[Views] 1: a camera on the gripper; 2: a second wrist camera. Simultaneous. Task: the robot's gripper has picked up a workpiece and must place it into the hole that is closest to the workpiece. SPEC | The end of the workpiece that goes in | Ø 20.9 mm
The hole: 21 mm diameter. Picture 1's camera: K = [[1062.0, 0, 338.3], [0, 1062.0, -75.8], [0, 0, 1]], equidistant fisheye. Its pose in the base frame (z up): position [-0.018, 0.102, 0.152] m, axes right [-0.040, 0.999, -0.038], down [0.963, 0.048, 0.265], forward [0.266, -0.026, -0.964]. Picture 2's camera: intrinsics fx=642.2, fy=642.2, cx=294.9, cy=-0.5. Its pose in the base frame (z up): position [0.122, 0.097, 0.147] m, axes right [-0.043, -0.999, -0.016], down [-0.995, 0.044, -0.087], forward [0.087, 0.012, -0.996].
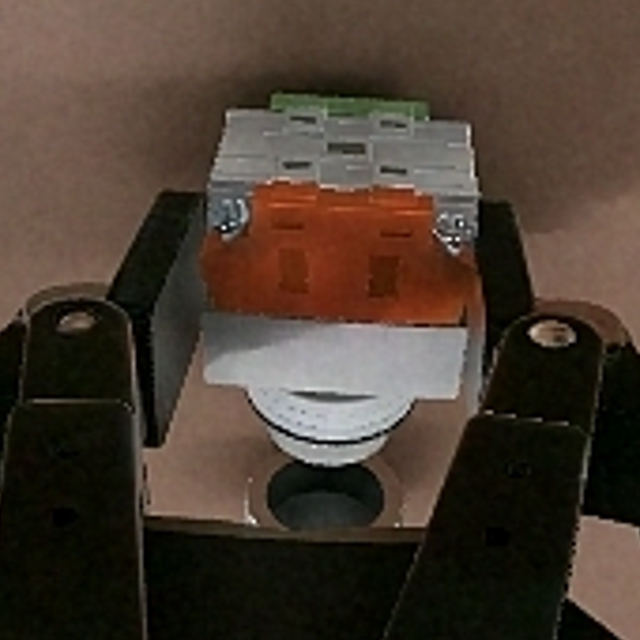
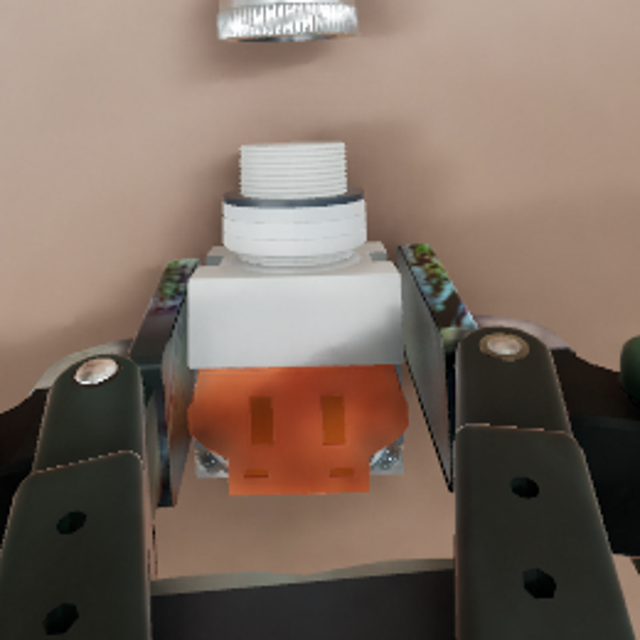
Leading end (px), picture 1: x=329, y=419
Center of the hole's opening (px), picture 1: x=325, y=495
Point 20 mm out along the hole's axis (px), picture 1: x=329, y=417
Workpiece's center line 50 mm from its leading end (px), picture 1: x=344, y=178
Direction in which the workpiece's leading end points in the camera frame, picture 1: [-0.05, 0.93, 0.36]
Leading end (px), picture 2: x=292, y=144
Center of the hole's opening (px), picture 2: x=288, y=38
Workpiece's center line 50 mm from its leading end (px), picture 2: x=299, y=421
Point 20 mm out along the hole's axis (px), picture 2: x=292, y=137
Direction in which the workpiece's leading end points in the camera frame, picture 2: [-0.03, -0.98, 0.18]
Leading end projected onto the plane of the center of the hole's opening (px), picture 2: x=288, y=38
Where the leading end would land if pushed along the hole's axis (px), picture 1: x=325, y=502
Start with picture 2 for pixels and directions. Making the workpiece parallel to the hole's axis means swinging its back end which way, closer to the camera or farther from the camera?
Farther
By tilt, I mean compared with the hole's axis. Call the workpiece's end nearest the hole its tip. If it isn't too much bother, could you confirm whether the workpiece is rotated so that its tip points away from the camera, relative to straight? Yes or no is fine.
Yes
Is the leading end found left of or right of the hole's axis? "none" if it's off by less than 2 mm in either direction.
none
